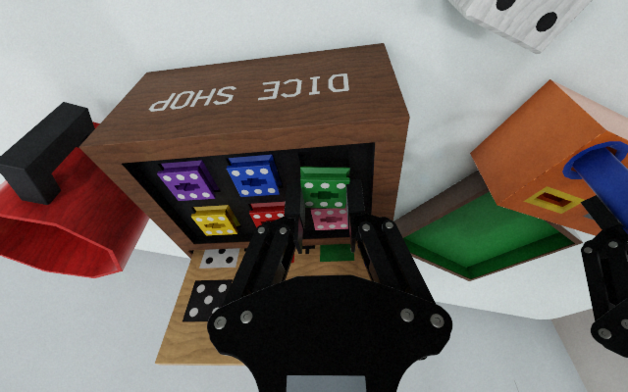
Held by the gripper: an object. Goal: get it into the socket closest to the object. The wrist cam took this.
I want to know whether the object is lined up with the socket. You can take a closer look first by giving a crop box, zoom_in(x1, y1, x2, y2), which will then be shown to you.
zoom_in(280, 120, 380, 220)
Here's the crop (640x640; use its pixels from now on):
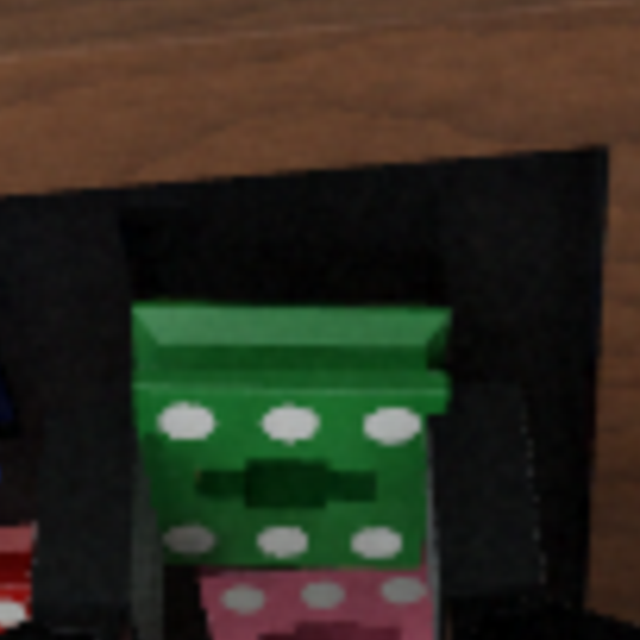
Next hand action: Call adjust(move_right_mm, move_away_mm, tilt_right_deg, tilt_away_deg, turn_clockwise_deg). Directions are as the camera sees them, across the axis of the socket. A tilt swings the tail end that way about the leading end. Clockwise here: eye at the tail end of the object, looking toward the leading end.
adjust(0.5, 0.1, 0, -4, -8)
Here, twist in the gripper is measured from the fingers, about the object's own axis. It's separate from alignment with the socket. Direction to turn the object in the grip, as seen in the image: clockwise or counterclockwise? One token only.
counterclockwise
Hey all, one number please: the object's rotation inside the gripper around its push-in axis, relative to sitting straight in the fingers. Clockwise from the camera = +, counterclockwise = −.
6°
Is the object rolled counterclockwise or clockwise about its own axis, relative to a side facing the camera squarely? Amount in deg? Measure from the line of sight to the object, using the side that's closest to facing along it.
2° clockwise
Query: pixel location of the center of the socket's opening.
[291, 314]
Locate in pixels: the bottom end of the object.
[286, 385]
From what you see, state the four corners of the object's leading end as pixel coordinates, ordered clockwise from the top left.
[143, 288], [439, 292], [411, 471], [151, 467]
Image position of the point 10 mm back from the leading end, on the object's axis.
[286, 475]
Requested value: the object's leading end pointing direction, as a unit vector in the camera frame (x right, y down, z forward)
[0.02, -0.80, 0.60]
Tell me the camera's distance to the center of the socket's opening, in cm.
16.1 cm
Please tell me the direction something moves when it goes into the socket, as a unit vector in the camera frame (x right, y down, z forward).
[0.03, -0.76, 0.65]
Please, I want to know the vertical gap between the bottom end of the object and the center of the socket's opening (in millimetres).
9.1
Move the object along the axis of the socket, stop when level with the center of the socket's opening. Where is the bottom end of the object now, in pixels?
[286, 313]
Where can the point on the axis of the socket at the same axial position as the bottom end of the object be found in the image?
[291, 386]
